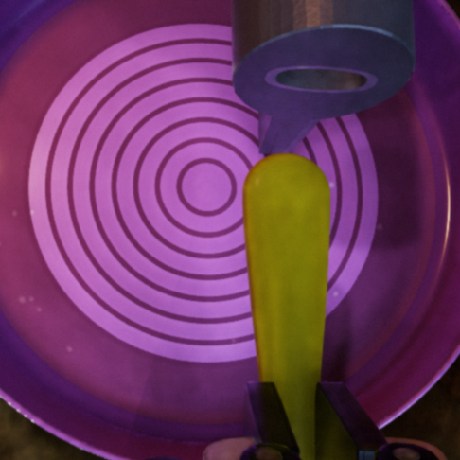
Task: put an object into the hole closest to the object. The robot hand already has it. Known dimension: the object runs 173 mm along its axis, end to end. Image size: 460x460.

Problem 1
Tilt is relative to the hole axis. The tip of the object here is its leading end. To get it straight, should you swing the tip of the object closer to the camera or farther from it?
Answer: farther
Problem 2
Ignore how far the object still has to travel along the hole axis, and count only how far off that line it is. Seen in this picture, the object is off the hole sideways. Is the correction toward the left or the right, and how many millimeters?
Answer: Toward the right, 9.6 mm
